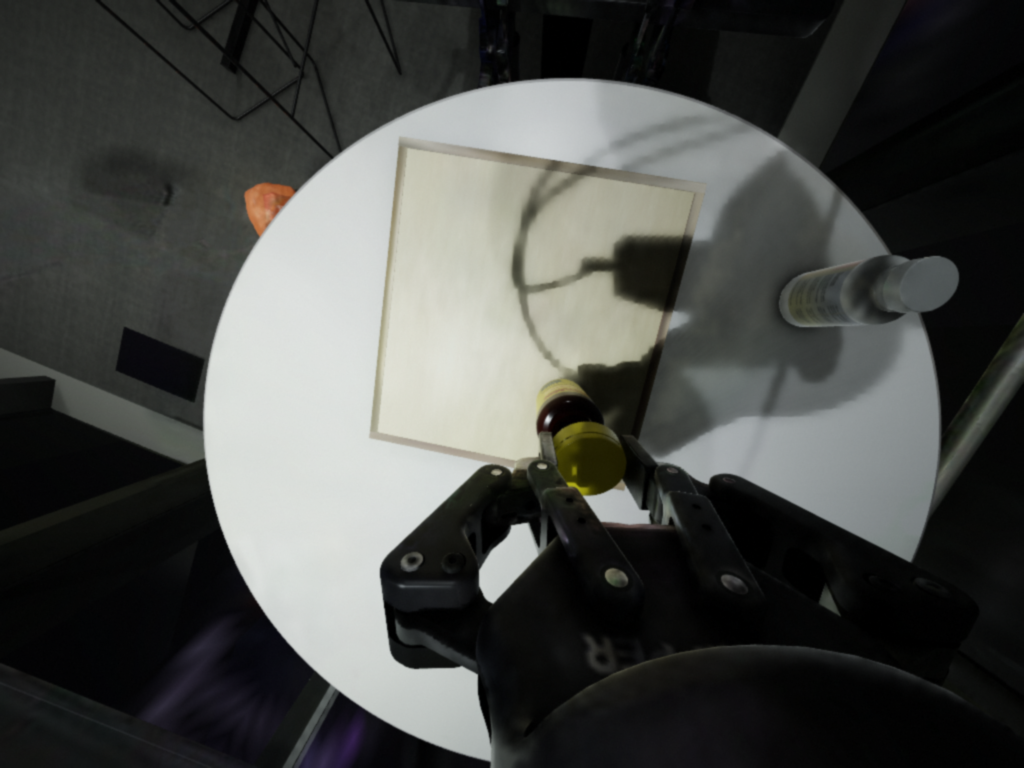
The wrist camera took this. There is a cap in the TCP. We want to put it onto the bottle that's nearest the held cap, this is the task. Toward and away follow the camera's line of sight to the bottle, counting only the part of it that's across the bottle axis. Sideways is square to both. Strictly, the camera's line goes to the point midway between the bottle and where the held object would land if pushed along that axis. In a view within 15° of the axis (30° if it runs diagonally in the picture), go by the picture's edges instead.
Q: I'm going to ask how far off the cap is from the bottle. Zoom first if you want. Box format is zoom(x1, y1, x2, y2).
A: zoom(500, 360, 640, 500)
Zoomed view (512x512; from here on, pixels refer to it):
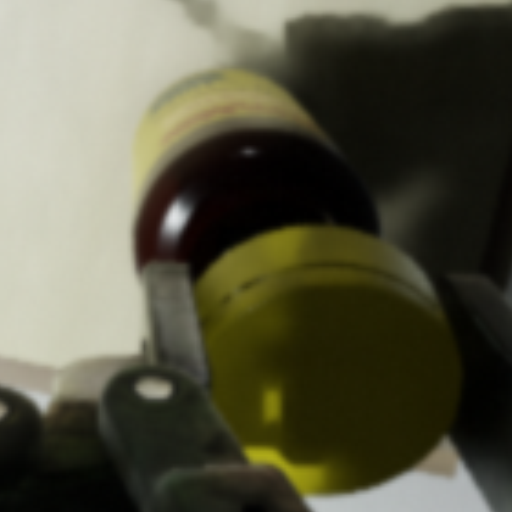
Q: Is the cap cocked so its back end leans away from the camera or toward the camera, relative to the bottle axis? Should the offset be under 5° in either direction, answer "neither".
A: away
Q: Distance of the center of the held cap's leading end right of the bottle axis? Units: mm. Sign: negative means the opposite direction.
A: 3
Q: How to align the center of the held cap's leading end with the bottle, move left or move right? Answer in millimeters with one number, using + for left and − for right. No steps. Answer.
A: 3
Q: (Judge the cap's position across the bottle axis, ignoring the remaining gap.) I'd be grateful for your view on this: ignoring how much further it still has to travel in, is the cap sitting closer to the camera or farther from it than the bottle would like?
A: closer
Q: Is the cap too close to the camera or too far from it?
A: Too close
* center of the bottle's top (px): [270, 284]
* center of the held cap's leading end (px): [307, 334]
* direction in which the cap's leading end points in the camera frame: [0.05, -0.41, 0.91]
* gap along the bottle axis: 33 mm
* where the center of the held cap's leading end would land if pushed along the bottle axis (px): [278, 265]
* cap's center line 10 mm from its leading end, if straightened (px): [318, 361]
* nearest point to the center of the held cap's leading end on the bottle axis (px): [297, 356]
